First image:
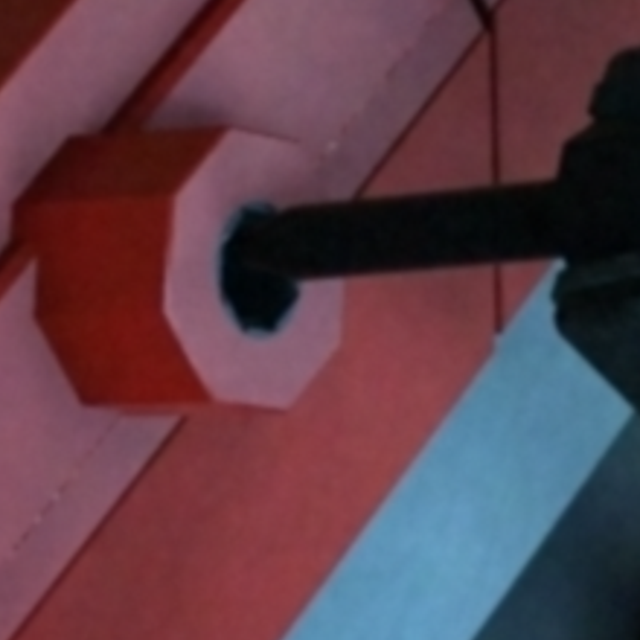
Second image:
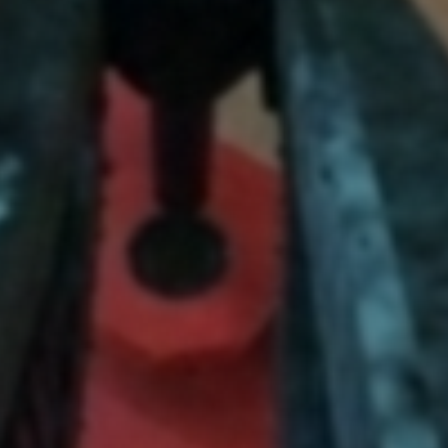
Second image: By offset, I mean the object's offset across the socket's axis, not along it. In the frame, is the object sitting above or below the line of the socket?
Above

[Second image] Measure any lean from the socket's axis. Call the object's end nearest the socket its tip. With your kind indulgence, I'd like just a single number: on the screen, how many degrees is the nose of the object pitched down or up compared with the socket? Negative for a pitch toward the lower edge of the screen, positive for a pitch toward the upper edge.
-8°

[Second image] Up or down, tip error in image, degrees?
Down 8°
